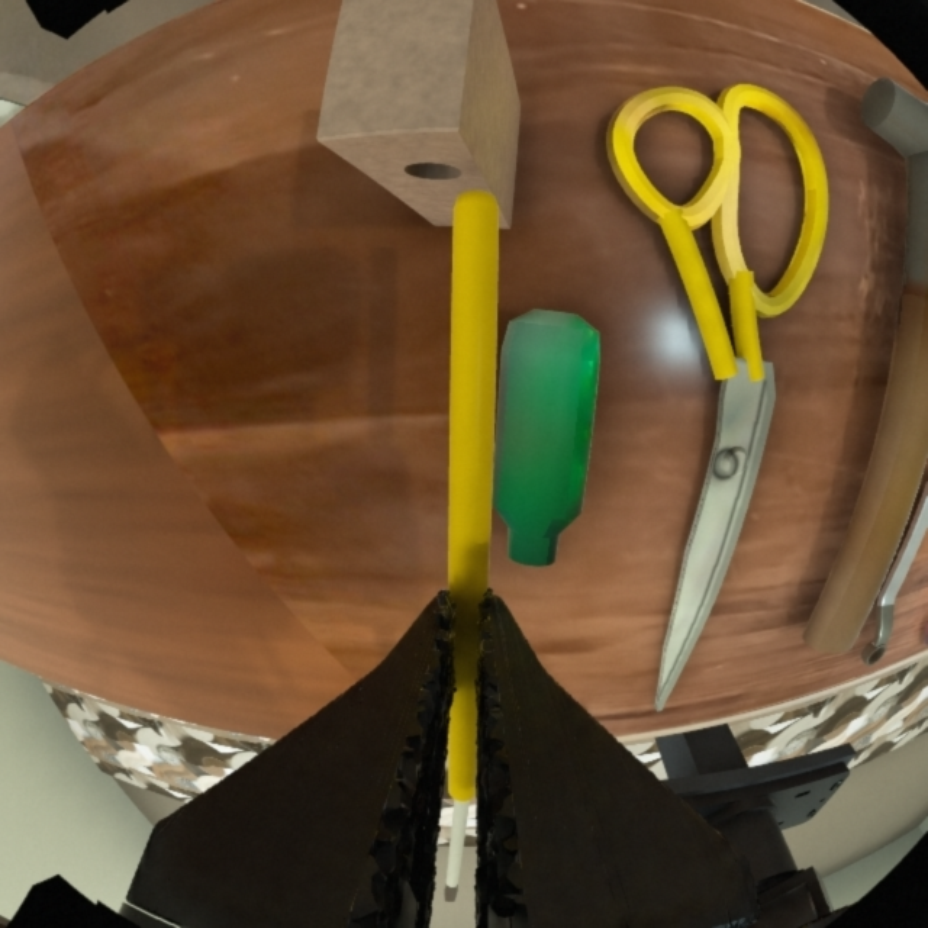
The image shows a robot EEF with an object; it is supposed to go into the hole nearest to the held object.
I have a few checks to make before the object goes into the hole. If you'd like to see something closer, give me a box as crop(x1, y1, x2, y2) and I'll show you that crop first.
crop(420, 80, 690, 350)
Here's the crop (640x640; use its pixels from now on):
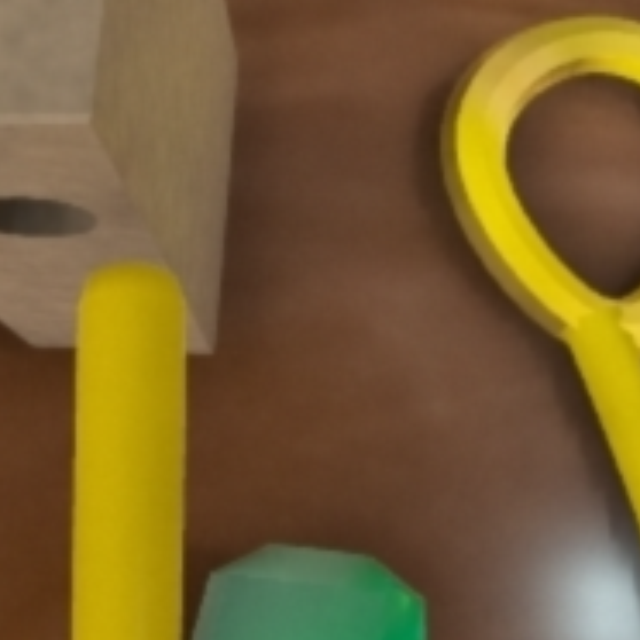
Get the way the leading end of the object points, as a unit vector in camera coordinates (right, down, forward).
[0.03, -0.97, -0.24]
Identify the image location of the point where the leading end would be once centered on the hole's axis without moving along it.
[23, 282]
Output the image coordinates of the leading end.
[133, 269]
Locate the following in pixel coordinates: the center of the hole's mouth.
[29, 218]
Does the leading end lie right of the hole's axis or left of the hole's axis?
right
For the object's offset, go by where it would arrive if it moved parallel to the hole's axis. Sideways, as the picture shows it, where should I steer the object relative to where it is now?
Further left
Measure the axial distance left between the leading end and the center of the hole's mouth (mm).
6
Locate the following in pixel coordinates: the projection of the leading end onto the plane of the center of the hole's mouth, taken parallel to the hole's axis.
[139, 200]
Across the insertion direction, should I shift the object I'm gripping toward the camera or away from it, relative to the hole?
I should shift it away from the camera.
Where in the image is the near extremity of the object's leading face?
[136, 254]
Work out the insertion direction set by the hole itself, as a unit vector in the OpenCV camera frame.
[0.08, -0.95, -0.30]
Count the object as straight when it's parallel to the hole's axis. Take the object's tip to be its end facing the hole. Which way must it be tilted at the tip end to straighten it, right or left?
right
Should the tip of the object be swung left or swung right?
It should be swung right.
